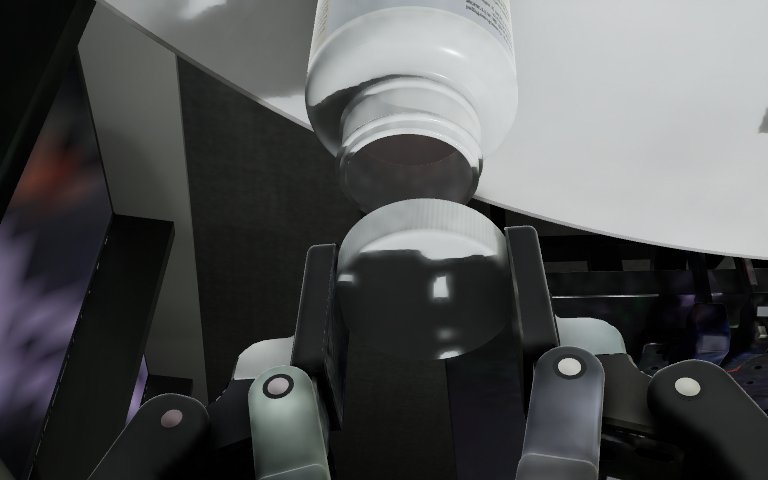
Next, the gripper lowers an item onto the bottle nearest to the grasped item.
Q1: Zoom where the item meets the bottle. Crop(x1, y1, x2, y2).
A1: crop(270, 40, 590, 360)
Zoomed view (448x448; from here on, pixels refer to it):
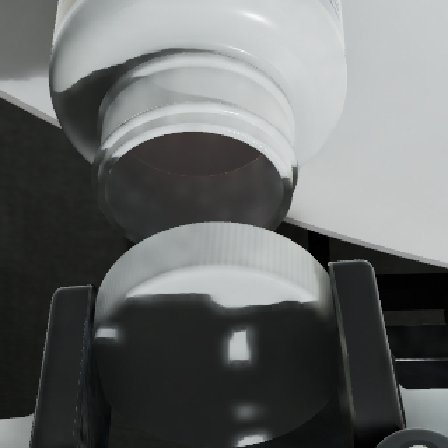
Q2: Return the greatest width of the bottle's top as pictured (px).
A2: 197
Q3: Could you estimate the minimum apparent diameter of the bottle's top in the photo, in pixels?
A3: 132
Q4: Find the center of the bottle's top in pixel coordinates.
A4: [194, 196]
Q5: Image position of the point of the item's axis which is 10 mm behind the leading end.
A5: [216, 360]
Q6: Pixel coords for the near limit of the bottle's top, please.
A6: [194, 124]
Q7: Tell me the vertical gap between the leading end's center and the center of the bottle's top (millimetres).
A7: 24.3
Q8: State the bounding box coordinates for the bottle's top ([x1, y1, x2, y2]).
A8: [98, 126, 293, 258]
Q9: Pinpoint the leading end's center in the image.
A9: [216, 318]
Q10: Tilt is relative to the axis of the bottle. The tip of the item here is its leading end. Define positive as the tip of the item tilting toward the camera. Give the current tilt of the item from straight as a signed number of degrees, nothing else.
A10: -12
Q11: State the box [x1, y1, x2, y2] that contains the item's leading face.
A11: [94, 220, 339, 403]
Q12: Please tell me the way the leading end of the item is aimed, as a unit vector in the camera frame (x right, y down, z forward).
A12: [0.04, -0.64, 0.76]
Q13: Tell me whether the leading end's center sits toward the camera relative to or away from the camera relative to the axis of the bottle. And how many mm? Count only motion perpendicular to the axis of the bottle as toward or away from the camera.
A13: 3.1 mm away
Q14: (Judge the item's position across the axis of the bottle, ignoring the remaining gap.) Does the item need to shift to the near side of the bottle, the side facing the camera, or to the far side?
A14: near
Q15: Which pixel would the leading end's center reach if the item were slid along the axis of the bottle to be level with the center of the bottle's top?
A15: [217, 208]
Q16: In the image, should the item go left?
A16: Yes
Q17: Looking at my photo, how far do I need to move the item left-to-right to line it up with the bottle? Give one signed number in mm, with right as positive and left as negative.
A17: -4.1 mm
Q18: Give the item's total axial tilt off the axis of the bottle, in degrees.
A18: 12
